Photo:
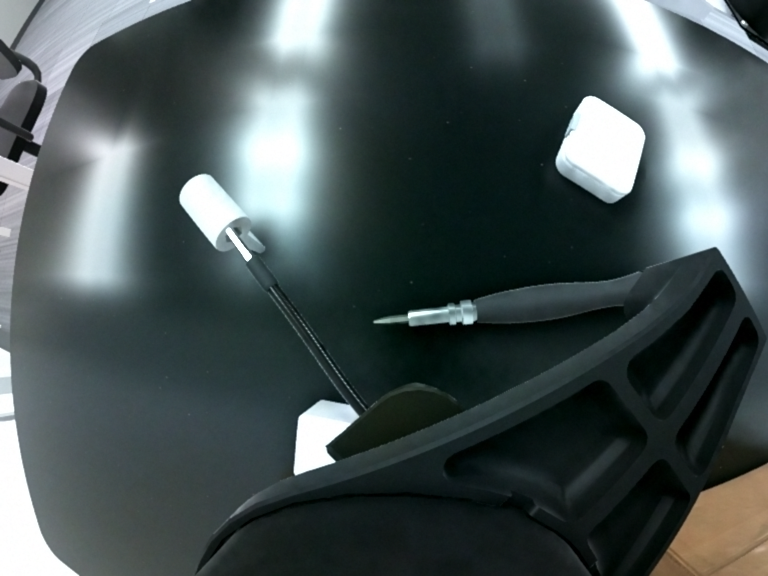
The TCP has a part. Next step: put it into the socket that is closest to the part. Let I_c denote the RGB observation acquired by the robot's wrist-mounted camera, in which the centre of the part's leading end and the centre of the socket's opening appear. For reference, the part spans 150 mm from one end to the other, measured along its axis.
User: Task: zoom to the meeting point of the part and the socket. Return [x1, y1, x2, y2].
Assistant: [180, 200, 280, 300]
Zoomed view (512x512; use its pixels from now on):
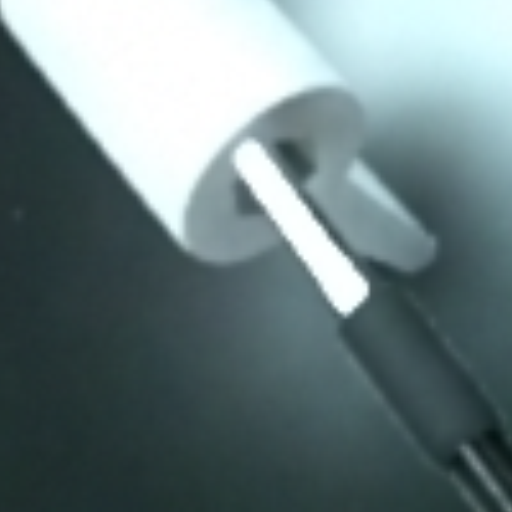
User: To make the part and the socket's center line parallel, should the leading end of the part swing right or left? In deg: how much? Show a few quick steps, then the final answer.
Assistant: Leading end at (246, 147)
30 mm back along its center line: (430, 401)
If it were straight, that would be at (458, 384)
The difference has a component of 31.4 px left
At about 12.59 px/mm, that's 31.4 / 12.59 = 2.5 mm
Its tail end leans asin(2.5 / 30) = 5° that way, so its leading end points right
Answer: left, 5°
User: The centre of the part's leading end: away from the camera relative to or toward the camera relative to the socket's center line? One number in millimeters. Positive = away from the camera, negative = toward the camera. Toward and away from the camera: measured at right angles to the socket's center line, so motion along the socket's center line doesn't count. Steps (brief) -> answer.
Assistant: Leading end at (246, 147), socket at (275, 176)
Gap along the axis ≈ 0.5 mm
Pushed straight in, it lands at (243, 143)
Its miss has a component of 45.9 px toward the camera
Scale that way ≈ 5.93 px/mm
Offset = 45.9 / 5.93 = 7.7 mm
Answer: -7.7
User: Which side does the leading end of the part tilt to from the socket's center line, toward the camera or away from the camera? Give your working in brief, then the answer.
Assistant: If it were straight, the part would be seen about 57° from end-on
It's seen about 55° from end-on
Its tail end leans 57 - 55 = 2° toward the camera, so its leading end points away from the camera
Answer: away
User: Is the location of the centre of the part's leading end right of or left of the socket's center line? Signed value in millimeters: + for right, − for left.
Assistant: -0.2
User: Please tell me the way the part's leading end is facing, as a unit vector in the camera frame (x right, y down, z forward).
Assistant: [-0.66, -0.73, 0.19]
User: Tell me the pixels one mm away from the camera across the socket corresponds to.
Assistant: 5.7
